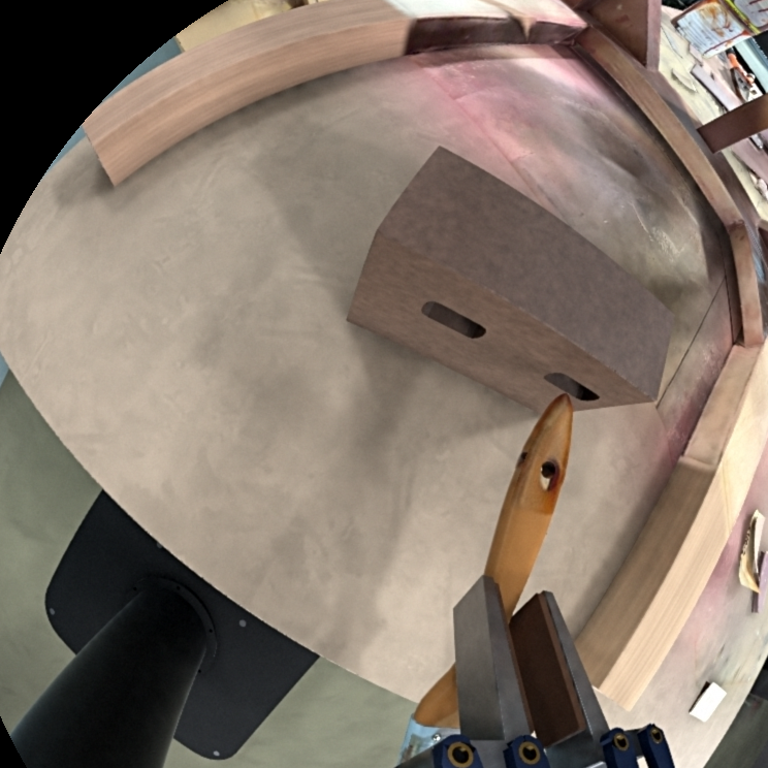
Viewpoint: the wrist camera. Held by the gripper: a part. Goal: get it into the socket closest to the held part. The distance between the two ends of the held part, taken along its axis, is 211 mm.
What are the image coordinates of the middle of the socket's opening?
(571, 387)
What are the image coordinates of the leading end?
(565, 394)
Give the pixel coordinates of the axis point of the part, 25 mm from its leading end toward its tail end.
(546, 452)
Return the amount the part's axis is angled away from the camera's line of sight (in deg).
69°
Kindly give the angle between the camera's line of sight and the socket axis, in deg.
68°
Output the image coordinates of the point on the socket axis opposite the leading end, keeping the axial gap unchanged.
(567, 401)
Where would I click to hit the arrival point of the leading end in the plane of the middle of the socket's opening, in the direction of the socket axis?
(569, 380)
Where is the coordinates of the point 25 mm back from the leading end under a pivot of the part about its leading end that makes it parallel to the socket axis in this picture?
(546, 452)
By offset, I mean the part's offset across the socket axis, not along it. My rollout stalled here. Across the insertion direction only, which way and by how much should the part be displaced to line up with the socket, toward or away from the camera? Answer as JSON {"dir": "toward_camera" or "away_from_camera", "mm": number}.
{"dir": "away_from_camera", "mm": 6.9}
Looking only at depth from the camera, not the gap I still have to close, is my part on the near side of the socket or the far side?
It's on the near side.
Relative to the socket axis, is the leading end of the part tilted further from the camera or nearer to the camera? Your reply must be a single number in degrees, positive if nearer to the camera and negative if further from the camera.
0
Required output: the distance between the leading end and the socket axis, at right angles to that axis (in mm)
7.1 mm
